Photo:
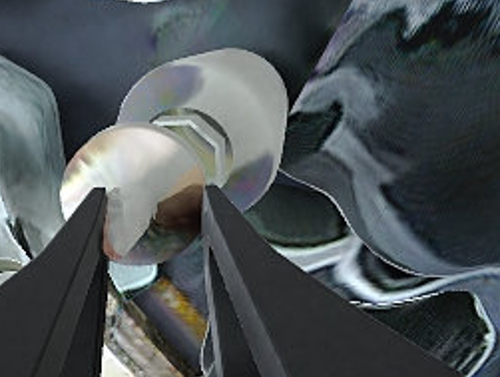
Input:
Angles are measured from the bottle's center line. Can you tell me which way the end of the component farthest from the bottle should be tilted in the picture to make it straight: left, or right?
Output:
Left
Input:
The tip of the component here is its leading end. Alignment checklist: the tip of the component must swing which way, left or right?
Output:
right
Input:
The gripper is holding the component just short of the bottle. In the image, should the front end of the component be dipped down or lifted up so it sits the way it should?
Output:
up
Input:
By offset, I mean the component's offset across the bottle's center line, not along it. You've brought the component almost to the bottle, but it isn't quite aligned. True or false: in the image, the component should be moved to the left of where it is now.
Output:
False
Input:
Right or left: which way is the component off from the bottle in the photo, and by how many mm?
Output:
Left, 4 mm
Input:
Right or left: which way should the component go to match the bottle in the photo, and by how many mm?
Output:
Right, 4 mm
